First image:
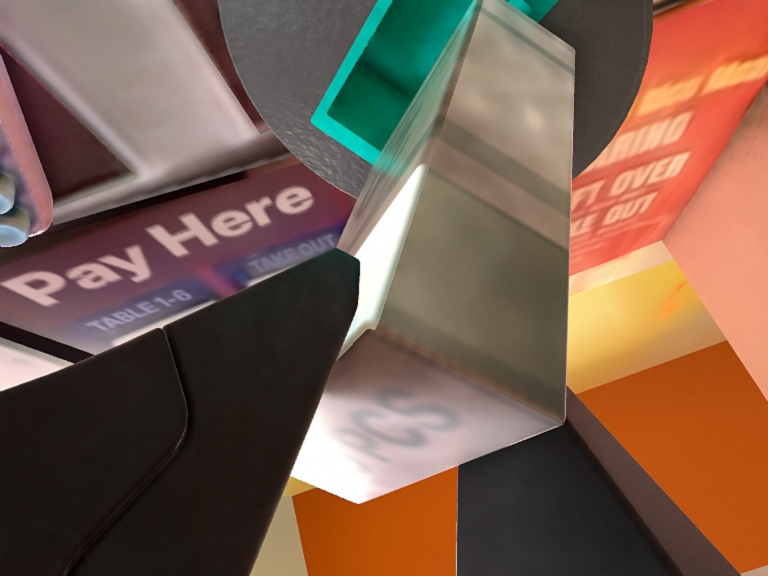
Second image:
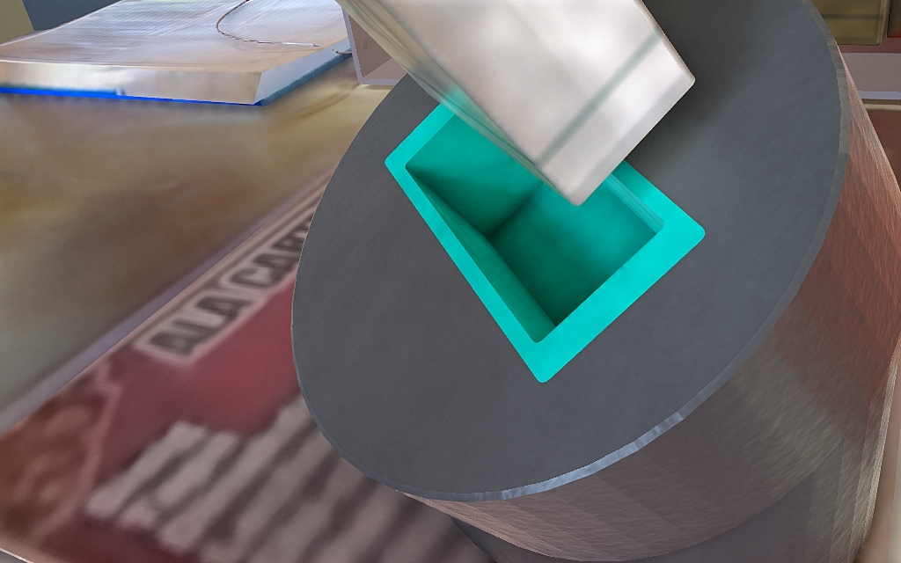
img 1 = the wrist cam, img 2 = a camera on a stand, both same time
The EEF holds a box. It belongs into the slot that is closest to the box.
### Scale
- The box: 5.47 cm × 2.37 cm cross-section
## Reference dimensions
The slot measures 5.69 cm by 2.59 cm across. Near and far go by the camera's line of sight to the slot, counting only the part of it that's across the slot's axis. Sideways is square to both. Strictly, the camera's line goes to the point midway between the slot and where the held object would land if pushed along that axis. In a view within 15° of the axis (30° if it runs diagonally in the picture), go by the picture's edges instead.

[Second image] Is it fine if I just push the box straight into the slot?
No. Swing the box's back end 4° nearer to the camera, pivoting on its leading end. Roll it 5° clockwise, as seen from its back end. Shift the box 14.6 mm to the left and 3.1 mm nearer to the camera. Then push it straight in.
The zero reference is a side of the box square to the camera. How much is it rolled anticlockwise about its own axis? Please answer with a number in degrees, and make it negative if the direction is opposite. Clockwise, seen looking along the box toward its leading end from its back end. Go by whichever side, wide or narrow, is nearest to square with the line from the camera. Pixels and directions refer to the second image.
+10
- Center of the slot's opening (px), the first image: [413, 69]
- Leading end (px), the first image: [458, 118]
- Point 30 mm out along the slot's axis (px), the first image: [378, 142]
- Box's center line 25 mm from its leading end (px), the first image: [439, 180]
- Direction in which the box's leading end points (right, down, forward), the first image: [0.25, -0.75, 0.62]
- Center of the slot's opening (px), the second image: [514, 190]
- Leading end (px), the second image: [541, 87]
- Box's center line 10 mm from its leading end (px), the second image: [505, 46]
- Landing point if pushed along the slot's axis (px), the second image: [570, 122]
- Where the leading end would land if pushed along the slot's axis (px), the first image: [465, 96]
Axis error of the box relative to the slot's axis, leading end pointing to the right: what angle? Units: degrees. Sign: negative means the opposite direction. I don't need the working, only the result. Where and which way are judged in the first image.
-1
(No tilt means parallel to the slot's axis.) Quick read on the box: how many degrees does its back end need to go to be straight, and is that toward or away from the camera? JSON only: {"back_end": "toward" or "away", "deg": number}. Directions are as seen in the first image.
{"back_end": "away", "deg": 4}
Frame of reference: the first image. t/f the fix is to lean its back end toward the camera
false
